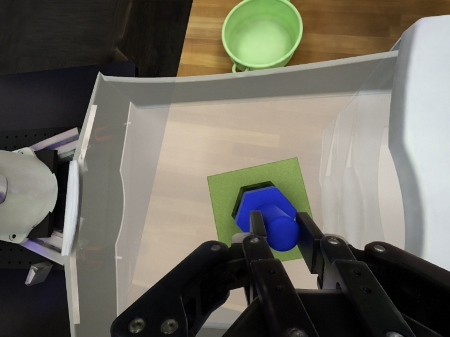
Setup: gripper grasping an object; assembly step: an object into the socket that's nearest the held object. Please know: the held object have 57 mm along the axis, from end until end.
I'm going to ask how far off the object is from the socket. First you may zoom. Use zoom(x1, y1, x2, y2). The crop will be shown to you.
zoom(190, 130, 330, 270)
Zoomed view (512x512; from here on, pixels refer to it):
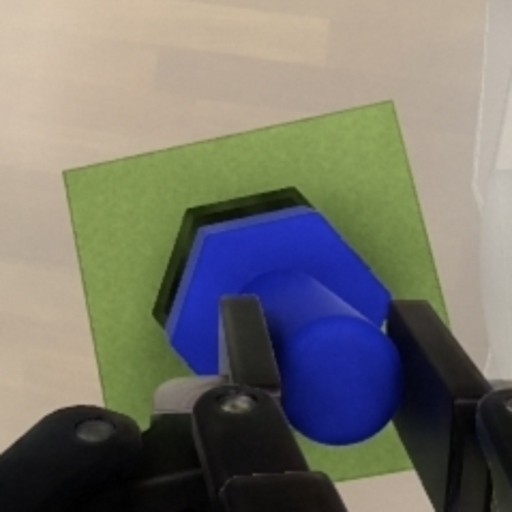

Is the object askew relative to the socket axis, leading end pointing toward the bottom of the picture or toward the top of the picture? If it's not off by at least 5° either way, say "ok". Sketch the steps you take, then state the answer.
Leading end at [269, 307]
50 mm back along its center line: [332, 373]
If it were straight, that would be at [271, 313]
The difference has a component of 59.8 px toward the bottom of the picture
At about 5.84 px/mm, that's 59.8 / 5.84 = 10.2 mm
Its rear end leans asin(10.2 / 50) = 12° that way, so its leading end points toward the top of the picture
Answer: Up

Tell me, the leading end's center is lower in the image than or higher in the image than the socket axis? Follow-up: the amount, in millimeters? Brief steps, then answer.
Leading end at [269, 307], socket at [260, 293]
Gap along the axis ≈ 8.6 mm
Pushed straight in, it lands at [269, 306]
Its miss has a component of 12.7 px toward the bottom of the picture
Scale that way ≈ 4.22 px/mm
Offset = 12.7 / 4.22 = 3.0 mm
Answer: Lower, 3.0 mm

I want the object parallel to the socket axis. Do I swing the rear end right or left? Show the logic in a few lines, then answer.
Leading end at [269, 307]
50 mm back along its center line: [332, 373]
If it were straight, that would be at [271, 313]
The difference has a component of 60.5 px right
At about 5.81 px/mm, that's 60.5 / 5.81 = 10.4 mm
Its rear end leans asin(10.4 / 50) = 12° that way, so its leading end points left
Answer: Left

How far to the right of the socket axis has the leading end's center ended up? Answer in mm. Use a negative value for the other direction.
1.9
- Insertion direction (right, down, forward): [0.15, 0.16, 0.98]
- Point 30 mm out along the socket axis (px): [260, 294]
